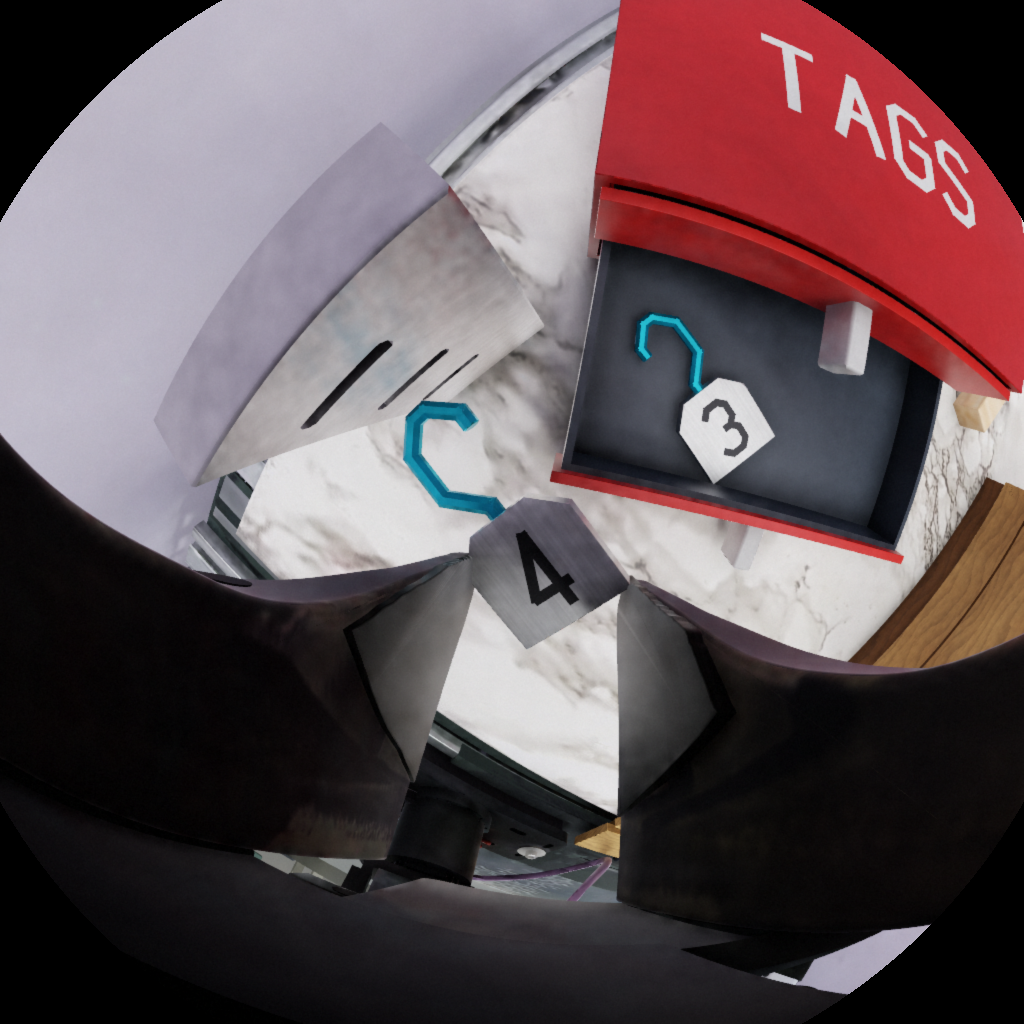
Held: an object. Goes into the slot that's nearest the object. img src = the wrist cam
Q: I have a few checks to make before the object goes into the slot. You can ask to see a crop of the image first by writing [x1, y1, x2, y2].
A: [260, 290, 680, 710]
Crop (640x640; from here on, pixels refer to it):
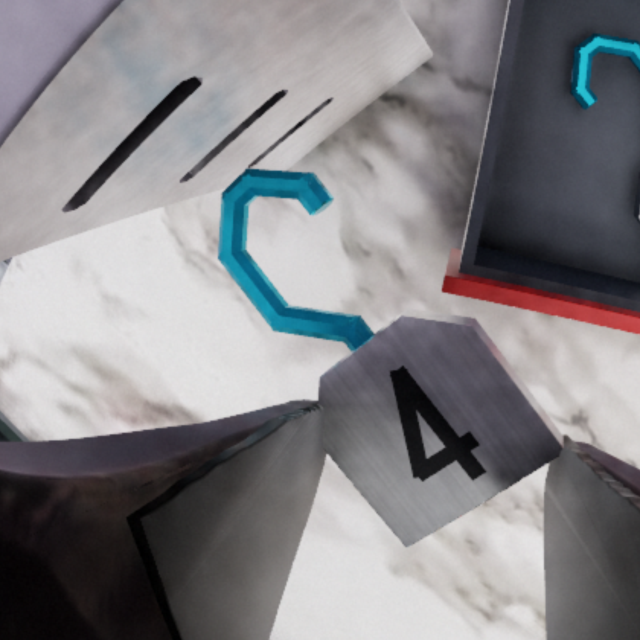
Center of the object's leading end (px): (236, 180)
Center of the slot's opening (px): (231, 136)
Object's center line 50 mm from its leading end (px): (417, 411)
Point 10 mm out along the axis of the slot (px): (268, 184)
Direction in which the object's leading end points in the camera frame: [-0.62, -0.79, -0.05]
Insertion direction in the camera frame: [-0.60, -0.78, -0.18]
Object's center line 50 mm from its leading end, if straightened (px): (411, 404)
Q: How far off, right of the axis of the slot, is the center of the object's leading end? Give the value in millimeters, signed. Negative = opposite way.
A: -3.8
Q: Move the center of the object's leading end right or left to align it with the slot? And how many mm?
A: Right, 3.8 mm
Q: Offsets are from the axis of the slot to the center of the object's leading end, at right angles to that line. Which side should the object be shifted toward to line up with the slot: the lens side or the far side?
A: the lens side
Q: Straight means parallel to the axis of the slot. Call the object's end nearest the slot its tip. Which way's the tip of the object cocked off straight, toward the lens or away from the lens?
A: Away
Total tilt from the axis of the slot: 8°
